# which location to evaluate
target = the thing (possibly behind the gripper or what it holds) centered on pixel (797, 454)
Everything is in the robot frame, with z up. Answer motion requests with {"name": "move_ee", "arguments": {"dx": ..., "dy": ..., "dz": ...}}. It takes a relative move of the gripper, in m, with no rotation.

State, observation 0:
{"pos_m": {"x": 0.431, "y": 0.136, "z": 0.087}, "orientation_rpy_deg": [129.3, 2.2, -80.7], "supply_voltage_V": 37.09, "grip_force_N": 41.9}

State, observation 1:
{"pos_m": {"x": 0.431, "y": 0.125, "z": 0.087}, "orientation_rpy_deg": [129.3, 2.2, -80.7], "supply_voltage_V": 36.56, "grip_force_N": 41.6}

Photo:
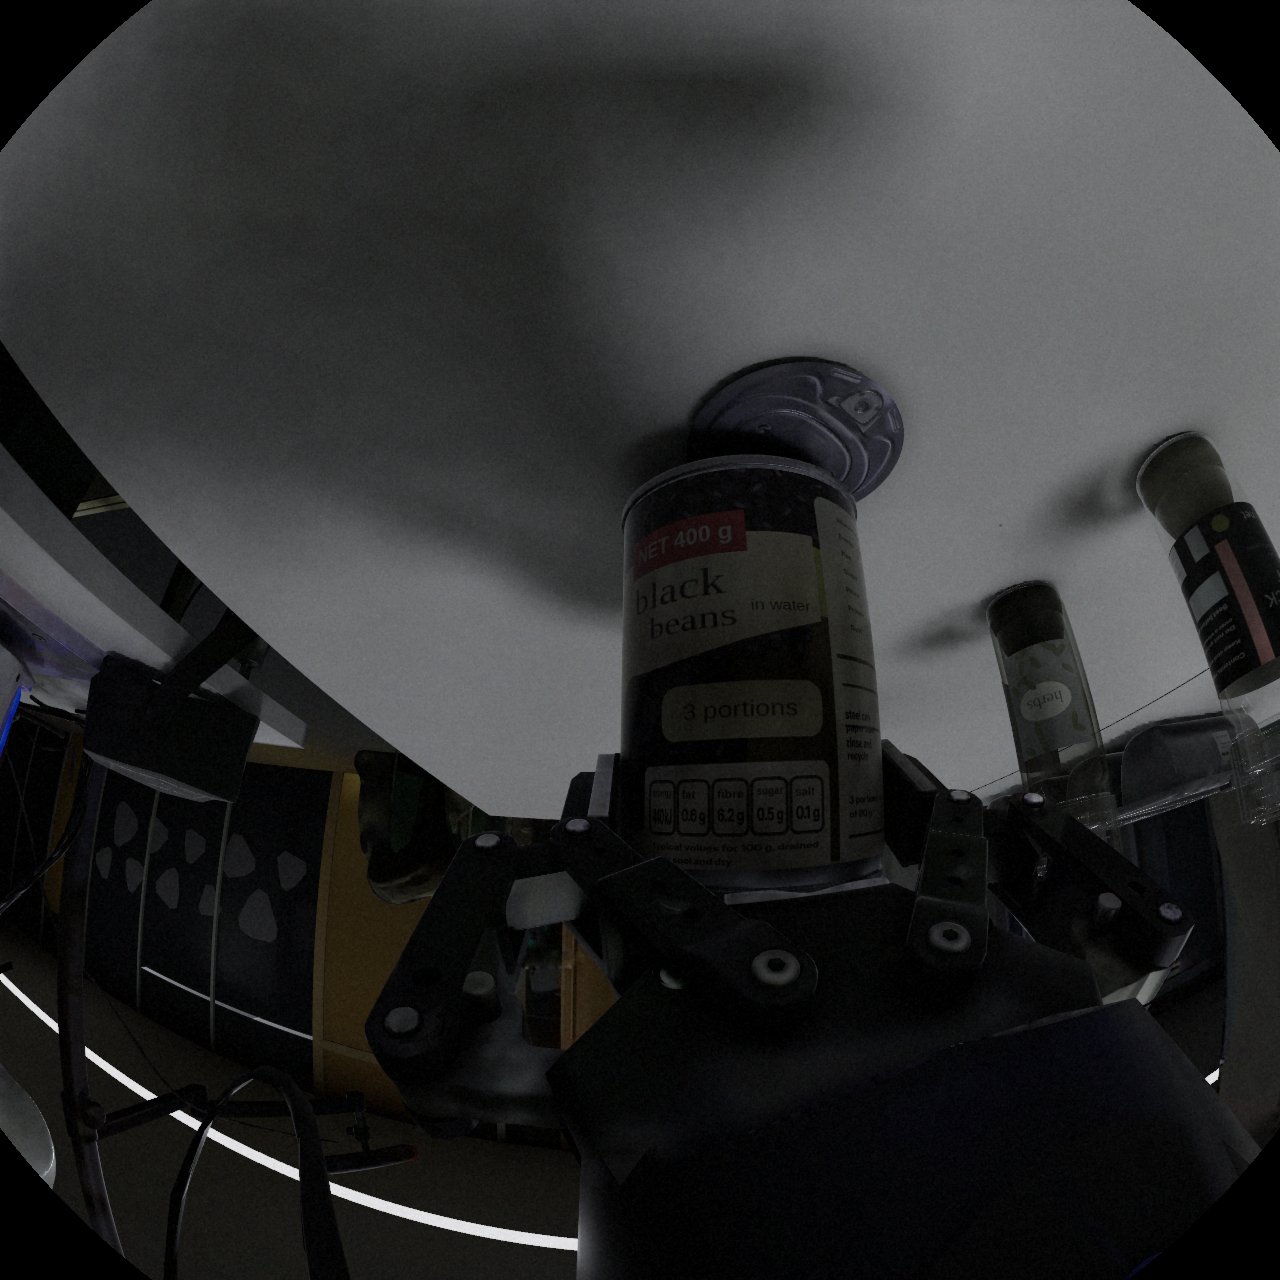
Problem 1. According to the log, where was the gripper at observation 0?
{"x": 0.431, "y": 0.136, "z": 0.087}

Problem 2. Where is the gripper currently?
{"x": 0.431, "y": 0.125, "z": 0.087}
